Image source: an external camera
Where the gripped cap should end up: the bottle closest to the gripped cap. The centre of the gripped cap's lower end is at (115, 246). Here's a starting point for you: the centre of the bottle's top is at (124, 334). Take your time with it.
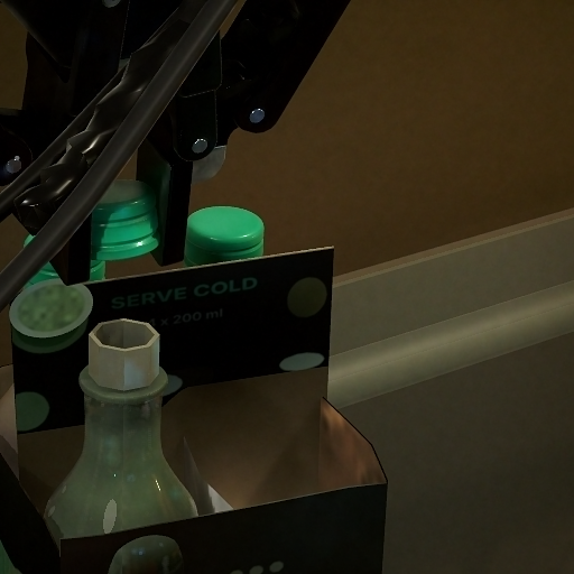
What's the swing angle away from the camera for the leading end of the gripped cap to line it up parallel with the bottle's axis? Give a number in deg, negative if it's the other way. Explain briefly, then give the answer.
If it were straight, the gripped cap would be seen about 65° from end-on
It's seen about 71° from end-on
Its rear end leans 71 - 65 = 6° further from the camera, so its leading end points nearer to the camera
Final answer: 6
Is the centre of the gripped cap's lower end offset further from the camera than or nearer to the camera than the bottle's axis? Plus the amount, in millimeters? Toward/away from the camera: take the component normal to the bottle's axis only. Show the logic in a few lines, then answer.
Leading end at (115, 246), bottle at (124, 334)
Gap along the axis ≈ 27.3 mm
Pushed straight on, it lands at (114, 329)
Its miss has a component of 5.5 px further from the camera
Scale that way ≈ 1.57 px/mm
Offset = 5.5 / 1.57 = 3.5 mm
Final answer: further, 3.5 mm
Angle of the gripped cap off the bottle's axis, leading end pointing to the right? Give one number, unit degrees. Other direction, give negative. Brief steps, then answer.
Leading end at (115, 246)
10 mm back along its center line: (112, 213)
If it were straight, that would be at (116, 214)
The difference has a component of 3.7 px to the left
At about 3.46 px/mm, that's 3.7 / 3.46 = 1.1 mm
Its rear end leans asin(1.1 / 10) = 6° that way, so its leading end points to the right
Final answer: 6
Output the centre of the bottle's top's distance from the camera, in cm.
68.5 cm
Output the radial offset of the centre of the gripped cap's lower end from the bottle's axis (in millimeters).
4.5 mm
